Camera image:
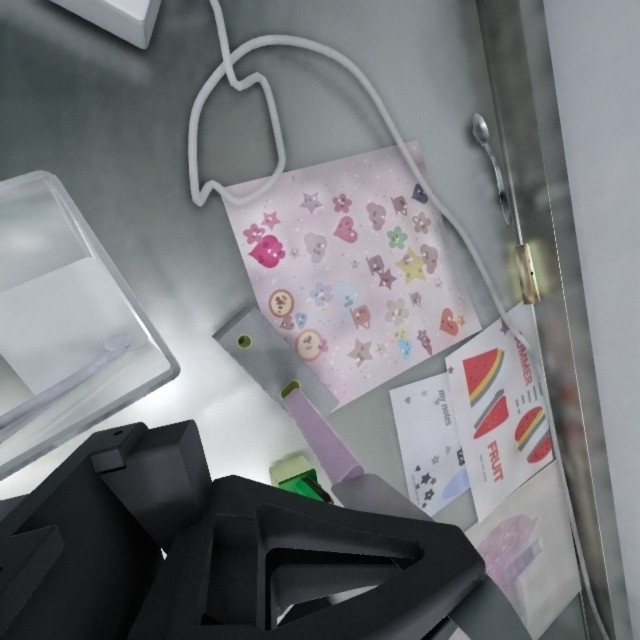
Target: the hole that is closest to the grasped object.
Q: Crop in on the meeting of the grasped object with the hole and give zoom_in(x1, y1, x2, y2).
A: zoom_in(250, 330, 350, 430)
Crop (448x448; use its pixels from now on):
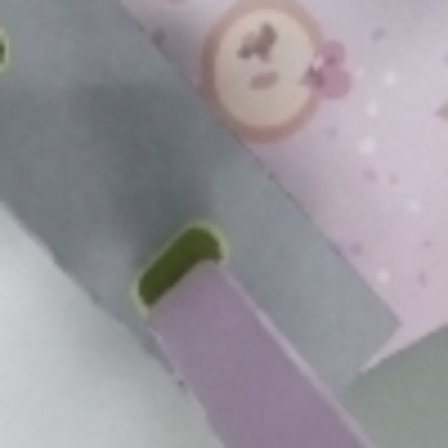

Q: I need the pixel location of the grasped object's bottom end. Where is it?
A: (186,295)

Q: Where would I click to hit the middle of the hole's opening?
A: (180,271)

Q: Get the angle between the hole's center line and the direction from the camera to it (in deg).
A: 24.4

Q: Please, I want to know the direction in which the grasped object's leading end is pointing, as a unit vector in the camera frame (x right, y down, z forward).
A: [-0.31, -0.11, 0.94]

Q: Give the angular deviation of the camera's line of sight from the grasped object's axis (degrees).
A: 23.4

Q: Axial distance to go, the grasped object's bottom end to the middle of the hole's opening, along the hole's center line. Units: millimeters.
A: 4.9 mm

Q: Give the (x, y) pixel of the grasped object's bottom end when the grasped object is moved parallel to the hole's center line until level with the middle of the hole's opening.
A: (176,287)

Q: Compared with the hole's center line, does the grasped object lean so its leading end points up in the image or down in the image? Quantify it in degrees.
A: 3.9 deg up

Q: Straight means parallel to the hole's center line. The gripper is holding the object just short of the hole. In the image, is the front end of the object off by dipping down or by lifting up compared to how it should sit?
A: up

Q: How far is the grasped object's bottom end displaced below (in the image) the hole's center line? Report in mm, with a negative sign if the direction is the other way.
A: +2.7

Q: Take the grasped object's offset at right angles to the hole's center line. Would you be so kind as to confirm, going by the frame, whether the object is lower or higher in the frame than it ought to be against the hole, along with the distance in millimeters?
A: Lower, 2.7 mm
